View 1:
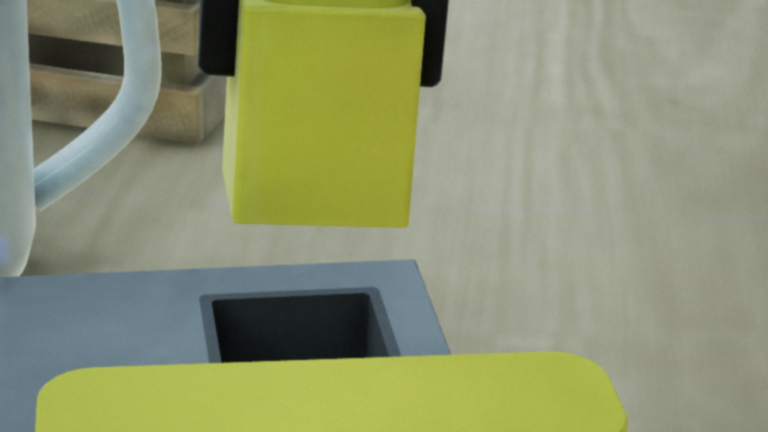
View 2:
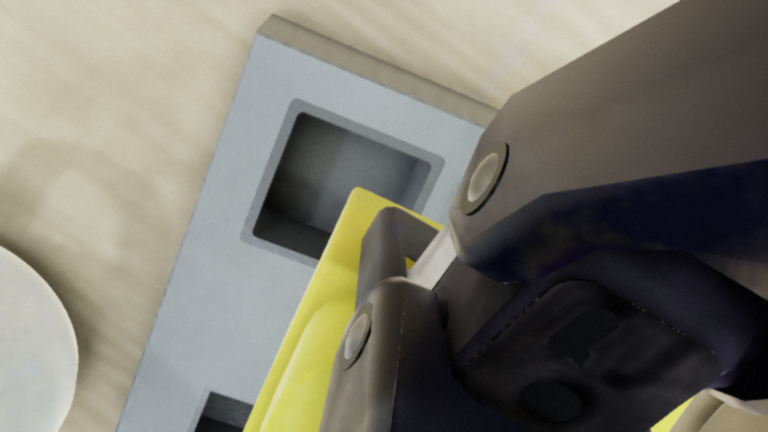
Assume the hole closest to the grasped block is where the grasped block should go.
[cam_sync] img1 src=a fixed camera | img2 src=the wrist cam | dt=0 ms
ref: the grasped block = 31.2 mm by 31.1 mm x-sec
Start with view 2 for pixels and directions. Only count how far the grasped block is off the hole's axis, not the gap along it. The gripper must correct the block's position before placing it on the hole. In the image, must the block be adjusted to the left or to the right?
To the left
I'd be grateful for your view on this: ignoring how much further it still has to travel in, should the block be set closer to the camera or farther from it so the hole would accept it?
closer
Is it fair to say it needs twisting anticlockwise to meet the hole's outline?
Yes
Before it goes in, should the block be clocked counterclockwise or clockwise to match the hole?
counterclockwise
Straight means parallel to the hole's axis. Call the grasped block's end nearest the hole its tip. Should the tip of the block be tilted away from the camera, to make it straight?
No
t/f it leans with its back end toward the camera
true
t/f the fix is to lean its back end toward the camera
false
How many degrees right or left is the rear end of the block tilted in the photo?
5° left.
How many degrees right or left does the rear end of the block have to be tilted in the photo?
5° right.
